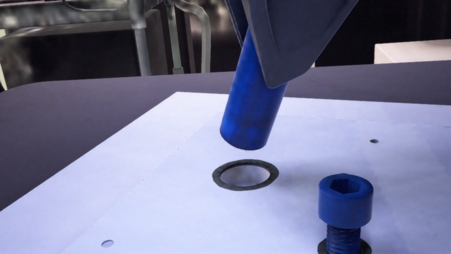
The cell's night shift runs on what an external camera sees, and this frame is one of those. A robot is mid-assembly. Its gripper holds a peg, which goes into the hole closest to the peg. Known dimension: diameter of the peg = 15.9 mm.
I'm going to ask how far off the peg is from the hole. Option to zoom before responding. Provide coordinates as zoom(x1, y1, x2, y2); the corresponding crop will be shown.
zoom(150, 54, 350, 254)
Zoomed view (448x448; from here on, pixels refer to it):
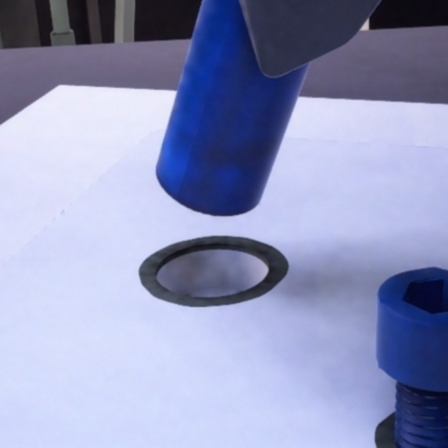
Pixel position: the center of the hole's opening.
(211, 269)
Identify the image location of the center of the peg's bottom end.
(208, 182)
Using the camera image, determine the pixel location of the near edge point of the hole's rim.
(213, 297)
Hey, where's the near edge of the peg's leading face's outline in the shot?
(206, 217)
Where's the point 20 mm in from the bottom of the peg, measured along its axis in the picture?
(245, 67)
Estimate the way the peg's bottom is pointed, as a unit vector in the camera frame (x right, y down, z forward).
[-0.23, 0.78, 0.58]
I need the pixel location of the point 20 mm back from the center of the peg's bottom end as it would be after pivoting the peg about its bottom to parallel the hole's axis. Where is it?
(198, 49)
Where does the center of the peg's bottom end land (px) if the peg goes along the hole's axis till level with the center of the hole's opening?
(214, 269)
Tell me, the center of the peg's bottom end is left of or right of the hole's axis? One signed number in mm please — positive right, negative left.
+0.4
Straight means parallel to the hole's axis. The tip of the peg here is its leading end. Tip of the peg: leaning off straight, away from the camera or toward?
Away
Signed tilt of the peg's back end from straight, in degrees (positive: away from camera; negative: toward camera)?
-15°
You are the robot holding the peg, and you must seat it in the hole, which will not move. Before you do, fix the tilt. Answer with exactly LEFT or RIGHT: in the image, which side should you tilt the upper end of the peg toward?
LEFT
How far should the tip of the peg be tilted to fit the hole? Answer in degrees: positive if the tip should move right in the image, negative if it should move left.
+18°
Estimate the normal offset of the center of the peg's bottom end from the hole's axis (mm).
0.4 mm
